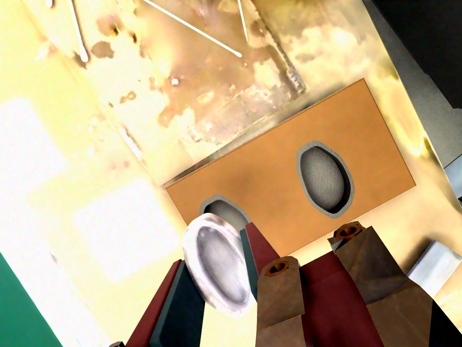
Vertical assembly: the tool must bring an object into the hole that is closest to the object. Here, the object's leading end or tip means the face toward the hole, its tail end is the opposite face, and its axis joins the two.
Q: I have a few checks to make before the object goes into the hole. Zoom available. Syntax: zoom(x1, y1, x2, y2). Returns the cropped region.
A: zoom(110, 150, 280, 320)
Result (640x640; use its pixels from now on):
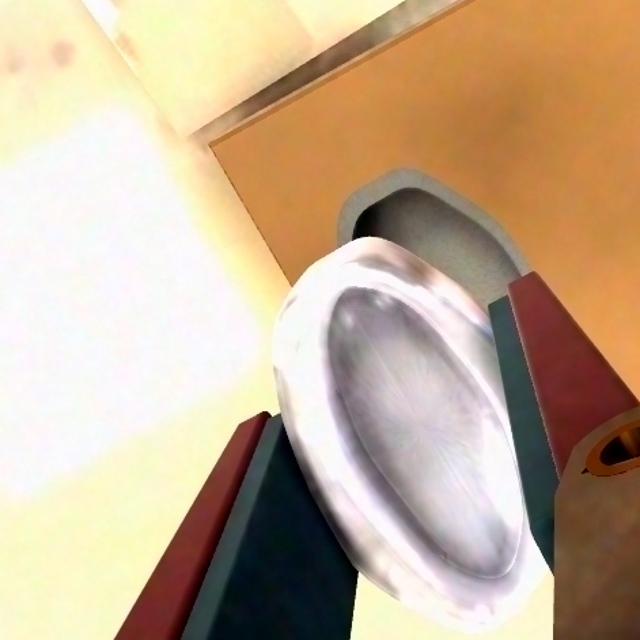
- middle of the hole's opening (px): [449, 311]
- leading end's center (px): [425, 404]
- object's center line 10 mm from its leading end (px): [424, 434]
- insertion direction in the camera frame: [-0.02, -0.10, 1.00]
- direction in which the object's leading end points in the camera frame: [-0.02, -0.06, 1.00]
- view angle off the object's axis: 20 deg
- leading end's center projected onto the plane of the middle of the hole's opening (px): [427, 281]

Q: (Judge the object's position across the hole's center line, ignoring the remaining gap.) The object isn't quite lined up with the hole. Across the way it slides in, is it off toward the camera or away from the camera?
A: toward

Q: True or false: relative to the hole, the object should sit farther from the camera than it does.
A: True
